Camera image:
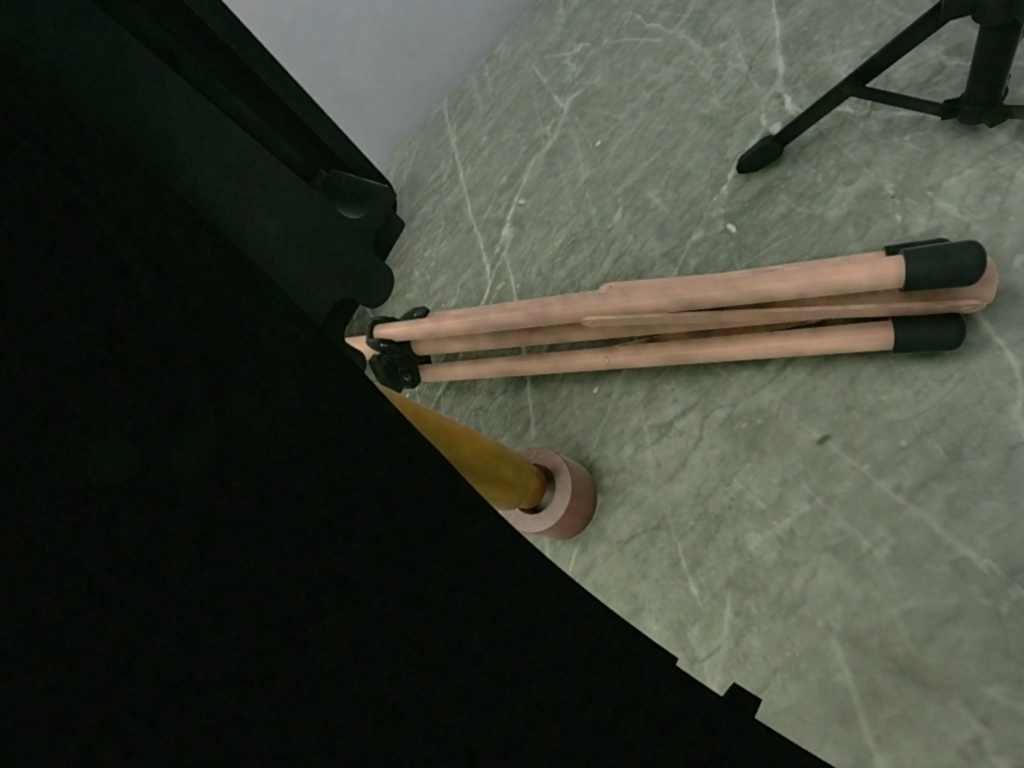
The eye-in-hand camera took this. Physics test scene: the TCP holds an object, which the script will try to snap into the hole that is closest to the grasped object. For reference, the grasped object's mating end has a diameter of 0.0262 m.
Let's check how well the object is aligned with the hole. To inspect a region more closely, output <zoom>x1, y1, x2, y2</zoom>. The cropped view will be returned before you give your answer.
<zoom>410, 410, 600, 600</zoom>
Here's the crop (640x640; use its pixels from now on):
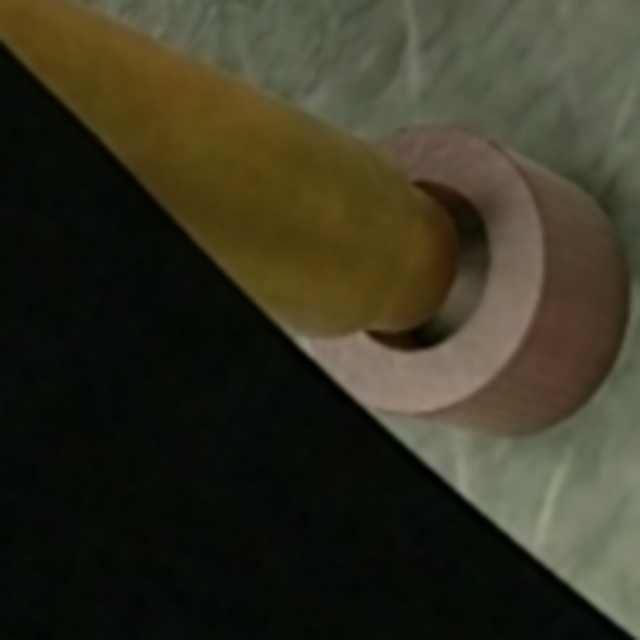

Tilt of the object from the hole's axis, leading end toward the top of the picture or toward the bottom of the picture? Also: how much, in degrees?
1° up

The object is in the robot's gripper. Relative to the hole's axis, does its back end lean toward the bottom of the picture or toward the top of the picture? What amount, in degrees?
1° down

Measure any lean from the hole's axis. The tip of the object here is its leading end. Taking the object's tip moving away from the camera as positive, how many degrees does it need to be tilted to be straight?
-3°

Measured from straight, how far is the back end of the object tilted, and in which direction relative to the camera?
3°, toward the camera

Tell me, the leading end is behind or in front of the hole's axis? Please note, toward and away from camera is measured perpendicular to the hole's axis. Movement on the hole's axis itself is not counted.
behind

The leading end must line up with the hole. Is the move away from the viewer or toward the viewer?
toward
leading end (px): x=398, y=259
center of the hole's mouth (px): x=414, y=264
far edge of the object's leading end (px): x=342, y=238
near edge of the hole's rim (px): x=485, y=291
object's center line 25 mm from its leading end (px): x=319, y=232
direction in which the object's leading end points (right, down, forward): [0.51, 0.34, 0.79]
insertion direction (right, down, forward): [0.54, 0.36, 0.76]
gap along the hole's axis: 0.25 cm
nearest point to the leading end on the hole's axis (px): x=407, y=261
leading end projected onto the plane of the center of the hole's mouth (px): x=406, y=262
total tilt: 3°
